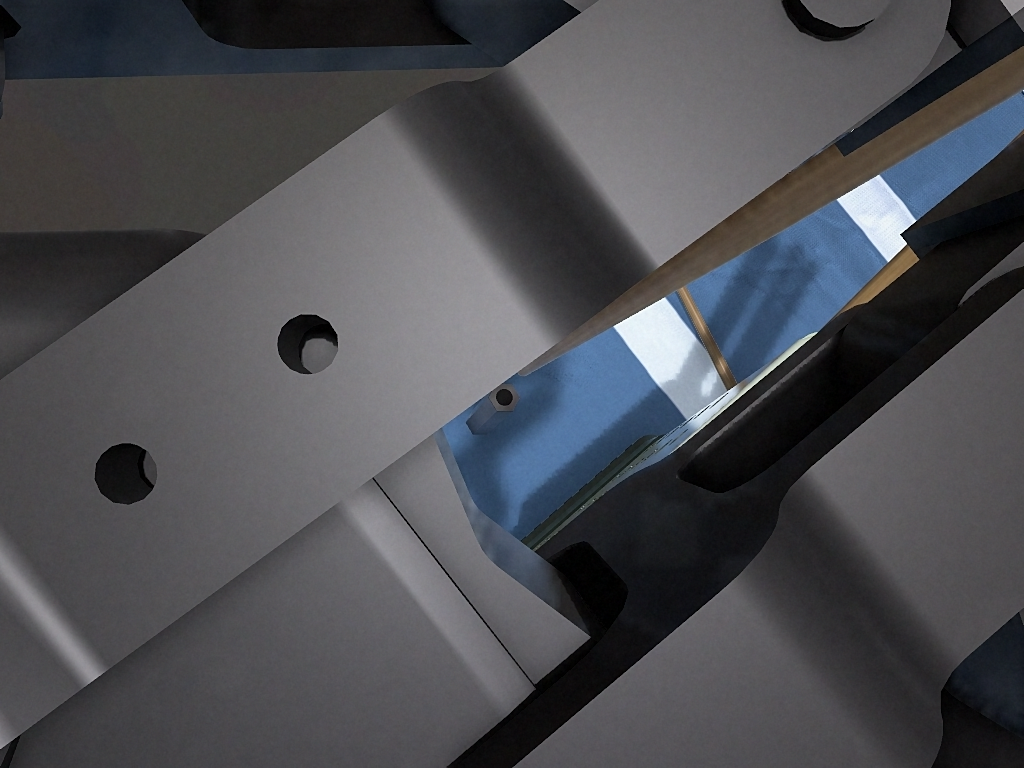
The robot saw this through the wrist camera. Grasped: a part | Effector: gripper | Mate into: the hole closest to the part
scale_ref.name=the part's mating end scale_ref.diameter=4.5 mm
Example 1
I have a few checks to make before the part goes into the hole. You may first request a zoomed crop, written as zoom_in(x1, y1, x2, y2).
zoom_in(450, 330, 550, 430)
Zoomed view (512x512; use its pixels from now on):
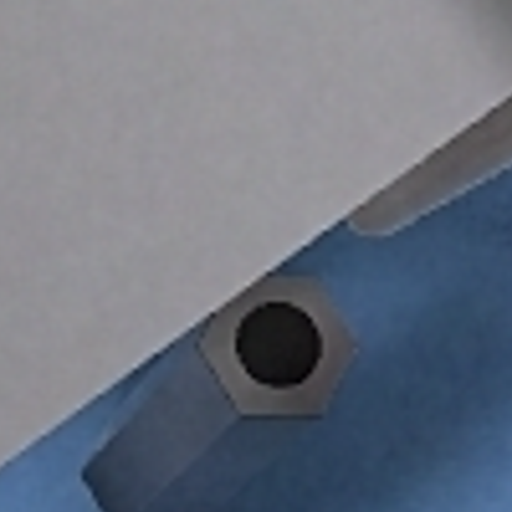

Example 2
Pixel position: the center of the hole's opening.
(278, 344)

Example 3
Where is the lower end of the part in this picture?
(365, 214)

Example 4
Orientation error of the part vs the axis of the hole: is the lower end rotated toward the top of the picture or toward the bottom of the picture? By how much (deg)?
Up, 4°

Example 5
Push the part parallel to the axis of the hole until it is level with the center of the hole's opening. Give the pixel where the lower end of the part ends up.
(263, 321)

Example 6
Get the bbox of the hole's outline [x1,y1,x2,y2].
[235, 301, 321, 388]

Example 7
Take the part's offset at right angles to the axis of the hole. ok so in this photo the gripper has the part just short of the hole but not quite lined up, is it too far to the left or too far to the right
too far to the left

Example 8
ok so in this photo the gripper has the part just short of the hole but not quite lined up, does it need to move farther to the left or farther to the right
farther to the right

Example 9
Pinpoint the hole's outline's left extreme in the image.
(235, 343)

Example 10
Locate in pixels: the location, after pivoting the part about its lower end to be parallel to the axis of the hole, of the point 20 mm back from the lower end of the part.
(436, 139)

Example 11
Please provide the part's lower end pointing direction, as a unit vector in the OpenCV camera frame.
[-0.22, 0.14, 0.97]

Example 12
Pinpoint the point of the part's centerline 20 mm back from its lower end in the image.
(443, 164)

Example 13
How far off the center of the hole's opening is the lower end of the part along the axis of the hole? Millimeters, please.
34 mm

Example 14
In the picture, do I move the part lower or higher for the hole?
Move it lower in the picture.

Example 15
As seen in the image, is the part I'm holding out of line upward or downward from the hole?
upward

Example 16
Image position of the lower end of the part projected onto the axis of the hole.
(382, 239)

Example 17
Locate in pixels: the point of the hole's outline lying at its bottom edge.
(278, 388)
